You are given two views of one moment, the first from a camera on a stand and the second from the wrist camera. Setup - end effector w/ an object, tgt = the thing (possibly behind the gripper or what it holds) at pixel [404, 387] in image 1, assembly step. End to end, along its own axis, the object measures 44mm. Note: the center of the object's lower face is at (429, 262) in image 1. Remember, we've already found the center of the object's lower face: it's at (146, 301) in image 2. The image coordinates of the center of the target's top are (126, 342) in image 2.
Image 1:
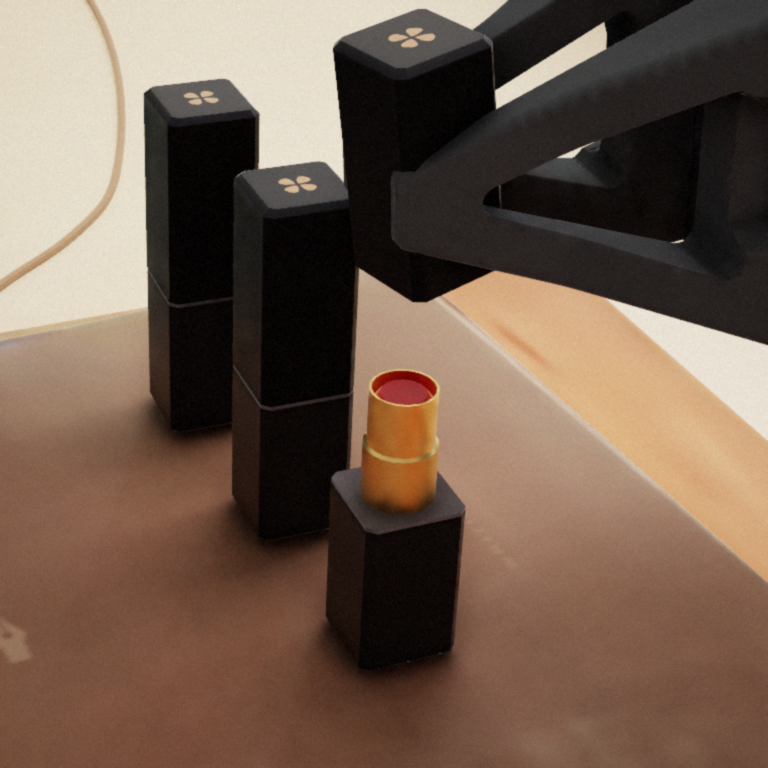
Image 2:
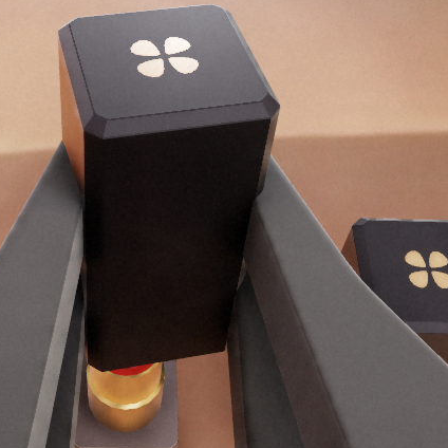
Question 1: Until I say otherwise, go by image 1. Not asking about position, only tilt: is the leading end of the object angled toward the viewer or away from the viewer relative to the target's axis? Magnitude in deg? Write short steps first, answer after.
Leading end at (429, 262)
30 mm back along its center line: (417, 112)
If it were straight, that would be at (440, 108)
The difference has a component of 3.5 px toward the viewer
At about 2.31 px/mm, that's 3.5 / 2.31 = 1.5 mm
Its tail end leans asin(1.5 / 30) = 3° that way, so its leading end points away from the viewer
Answer: Away, 3°
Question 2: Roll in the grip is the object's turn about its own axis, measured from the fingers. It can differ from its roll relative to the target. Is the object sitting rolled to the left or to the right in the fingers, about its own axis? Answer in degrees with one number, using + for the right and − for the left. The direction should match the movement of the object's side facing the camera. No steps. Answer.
+13
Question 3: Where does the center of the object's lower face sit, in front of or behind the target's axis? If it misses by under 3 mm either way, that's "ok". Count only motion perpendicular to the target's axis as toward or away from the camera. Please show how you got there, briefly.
Image 1: leading end at (429, 262), target at (404, 387)
Image 2: leading end at (146, 301), target at (126, 342)
Let g be the gap along the axis, d the offset away from image 1's camera, and s the offset to the right in image 1
s ≈ 3.1 mm
In image 1 it looks 22.7 mm out along the axis: 0.85 g + 0.52 d = 22.7
In image 2 it looks 2.8 mm across the axis (right is positive): 0.9 d - 0.43 s = 2.8
Solving: g = 23.9 mm, d = 4.6 mm
Answer: Behind
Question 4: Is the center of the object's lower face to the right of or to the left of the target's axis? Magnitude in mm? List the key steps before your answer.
Leading end at (429, 262), target at (404, 387)
Gap along the axis ≈ 23.9 mm
Pushed straight on, it lands at (421, 375)
Its miss has a component of 16.9 px to the right
Scale that way ≈ 5.37 px/mm
Offset = 16.9 / 5.37 = 3.1 mm
Answer: Right, 3.1 mm
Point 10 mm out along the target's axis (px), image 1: (407, 340)
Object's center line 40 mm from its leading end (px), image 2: (162, 85)
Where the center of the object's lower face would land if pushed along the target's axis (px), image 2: (142, 369)
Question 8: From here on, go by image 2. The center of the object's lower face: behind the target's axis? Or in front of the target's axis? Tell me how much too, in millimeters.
In front, 4.8 mm
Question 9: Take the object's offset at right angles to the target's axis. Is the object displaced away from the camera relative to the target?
No
